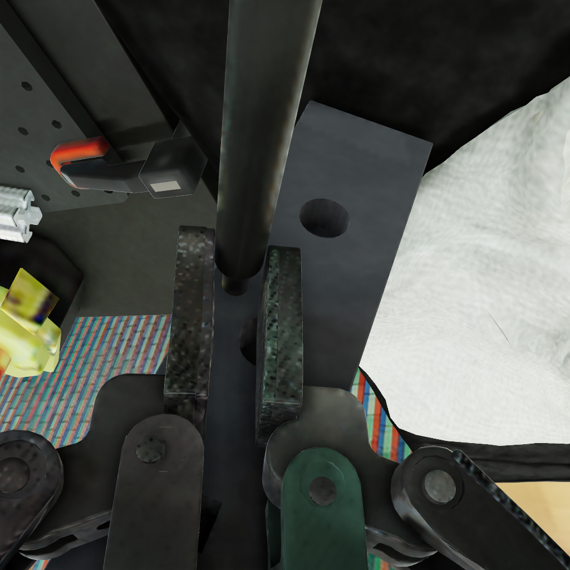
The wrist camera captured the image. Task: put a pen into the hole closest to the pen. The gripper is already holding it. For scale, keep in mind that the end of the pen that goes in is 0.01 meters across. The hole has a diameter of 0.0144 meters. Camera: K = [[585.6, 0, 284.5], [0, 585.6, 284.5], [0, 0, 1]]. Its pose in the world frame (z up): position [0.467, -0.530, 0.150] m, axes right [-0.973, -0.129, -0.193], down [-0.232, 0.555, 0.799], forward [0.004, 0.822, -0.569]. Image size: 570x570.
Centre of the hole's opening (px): (268,341)
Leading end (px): (235,283)
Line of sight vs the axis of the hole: 29°
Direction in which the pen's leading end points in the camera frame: [-0.14, 0.42, 0.90]
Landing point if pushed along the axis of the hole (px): (232,316)
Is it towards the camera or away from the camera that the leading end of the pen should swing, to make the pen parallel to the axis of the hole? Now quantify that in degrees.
Towards, 9°
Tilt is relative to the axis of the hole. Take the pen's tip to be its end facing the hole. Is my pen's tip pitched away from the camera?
Yes.
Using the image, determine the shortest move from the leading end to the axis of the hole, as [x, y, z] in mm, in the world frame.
[-10.1, 0.0, 4.5]
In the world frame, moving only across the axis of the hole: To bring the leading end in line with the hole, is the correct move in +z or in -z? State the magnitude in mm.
+z, 4.5 mm
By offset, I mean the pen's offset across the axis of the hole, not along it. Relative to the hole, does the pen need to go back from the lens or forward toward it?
Forward toward the lens, 5.4 mm.
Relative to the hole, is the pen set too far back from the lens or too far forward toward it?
Too far back from the lens, 5.4 mm.
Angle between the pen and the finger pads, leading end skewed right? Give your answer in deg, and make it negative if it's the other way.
0
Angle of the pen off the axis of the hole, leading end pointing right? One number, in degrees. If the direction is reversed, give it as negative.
-1
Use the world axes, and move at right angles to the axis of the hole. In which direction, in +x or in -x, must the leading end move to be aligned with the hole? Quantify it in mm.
-x, 10.1 mm
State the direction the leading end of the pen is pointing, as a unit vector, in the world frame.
[0.04, 0.99, -0.15]
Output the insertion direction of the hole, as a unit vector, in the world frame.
[0.00, 1.00, 0.00]
